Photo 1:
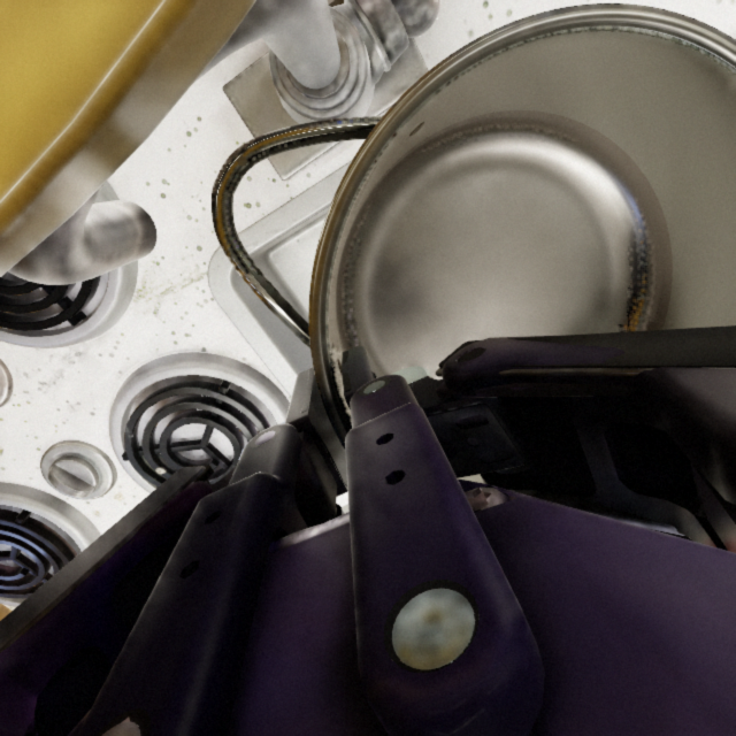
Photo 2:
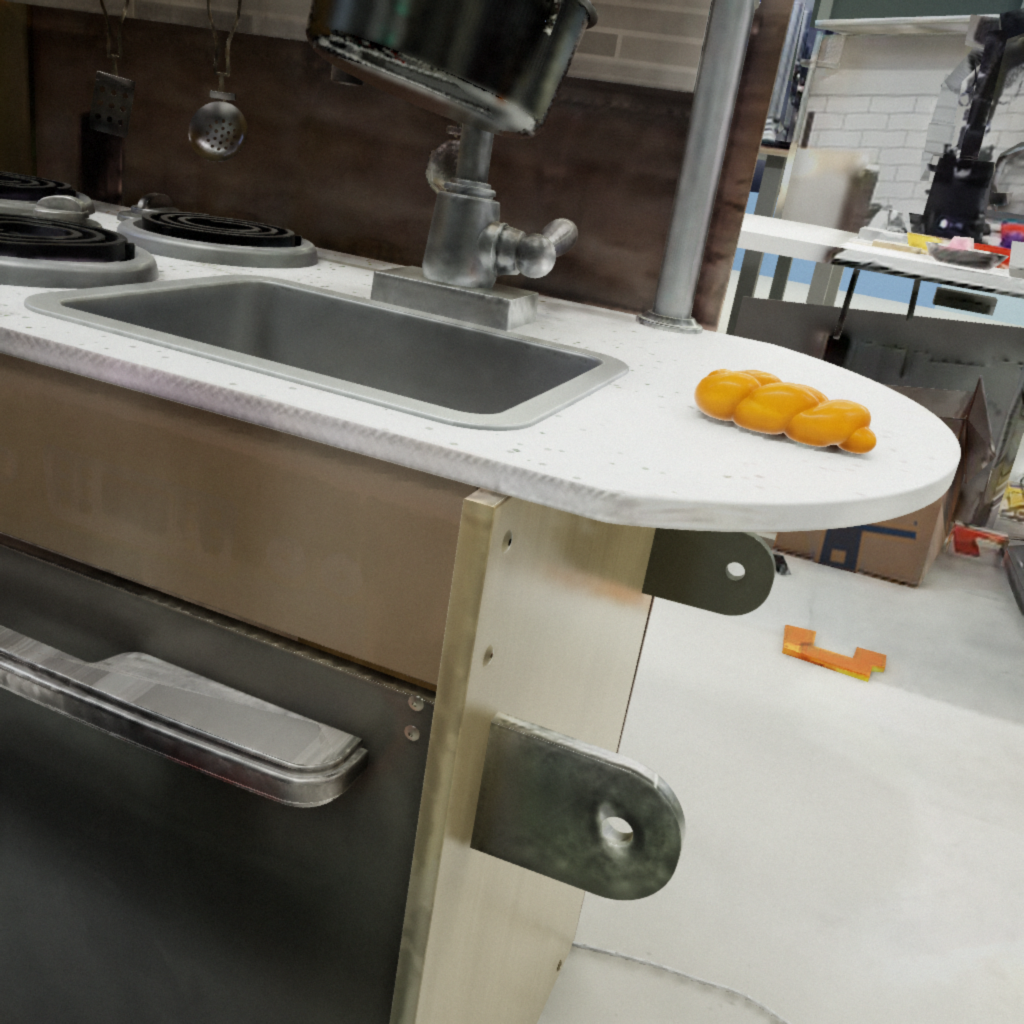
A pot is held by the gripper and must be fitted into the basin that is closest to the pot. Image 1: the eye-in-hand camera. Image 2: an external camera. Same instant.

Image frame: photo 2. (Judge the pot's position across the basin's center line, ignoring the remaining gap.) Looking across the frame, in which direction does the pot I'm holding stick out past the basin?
To the right.

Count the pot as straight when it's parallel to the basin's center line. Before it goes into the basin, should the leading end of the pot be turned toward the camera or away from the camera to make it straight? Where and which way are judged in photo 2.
away

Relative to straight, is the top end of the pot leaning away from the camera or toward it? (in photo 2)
It leans 3 degrees away from the camera.

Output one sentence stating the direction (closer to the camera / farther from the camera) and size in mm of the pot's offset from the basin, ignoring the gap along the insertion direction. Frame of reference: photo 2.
The pot is 19 mm farther from the camera.

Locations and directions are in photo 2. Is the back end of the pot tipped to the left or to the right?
right

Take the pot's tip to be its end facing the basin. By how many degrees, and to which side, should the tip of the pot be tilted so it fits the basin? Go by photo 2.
13° to the right

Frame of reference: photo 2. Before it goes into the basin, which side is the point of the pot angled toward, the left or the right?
It's angled toward the left.
